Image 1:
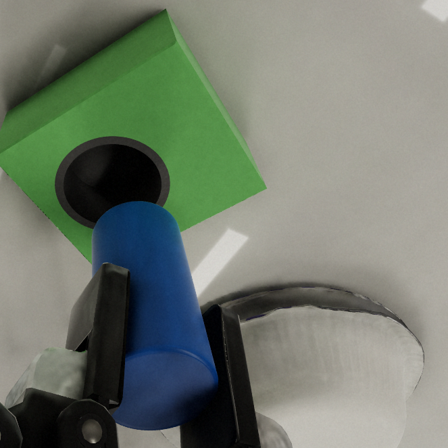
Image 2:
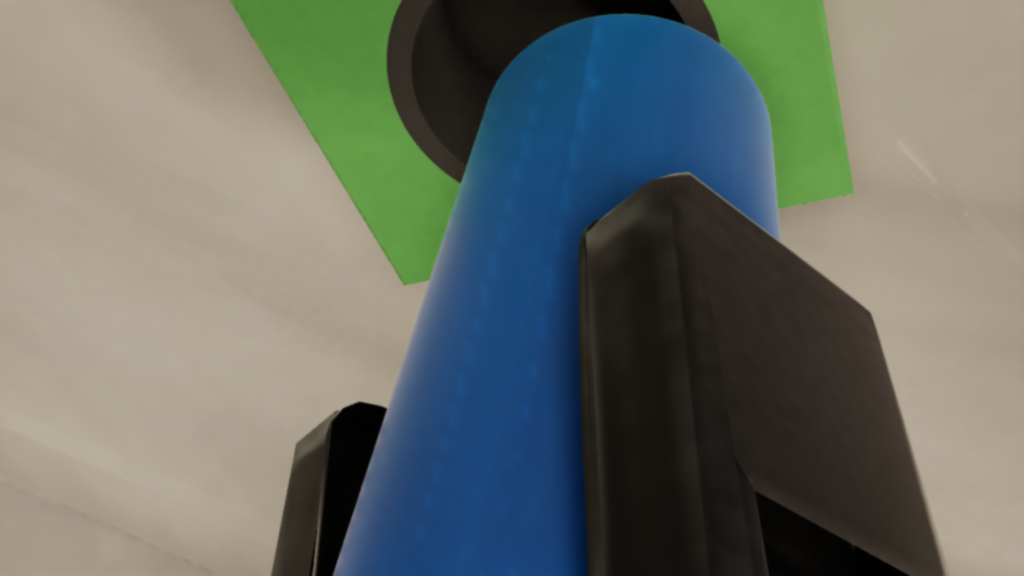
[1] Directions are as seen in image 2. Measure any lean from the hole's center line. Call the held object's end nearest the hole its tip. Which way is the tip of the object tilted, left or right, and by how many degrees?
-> Right, 3 degrees
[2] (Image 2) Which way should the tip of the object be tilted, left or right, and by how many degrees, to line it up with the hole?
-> Left, 3 degrees
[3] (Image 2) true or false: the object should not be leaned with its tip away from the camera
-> true
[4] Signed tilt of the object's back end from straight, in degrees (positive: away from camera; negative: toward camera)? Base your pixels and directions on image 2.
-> -2°
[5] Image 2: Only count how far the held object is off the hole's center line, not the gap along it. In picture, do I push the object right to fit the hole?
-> No
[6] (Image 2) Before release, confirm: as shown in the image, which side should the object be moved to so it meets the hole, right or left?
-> Left
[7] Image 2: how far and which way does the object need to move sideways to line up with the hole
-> 9 mm left
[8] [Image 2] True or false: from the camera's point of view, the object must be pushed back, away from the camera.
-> True
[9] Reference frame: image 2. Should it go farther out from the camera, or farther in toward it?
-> Farther out from the camera, 6 mm.
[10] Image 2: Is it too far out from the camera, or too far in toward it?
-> Too far in toward the camera, 6 mm.
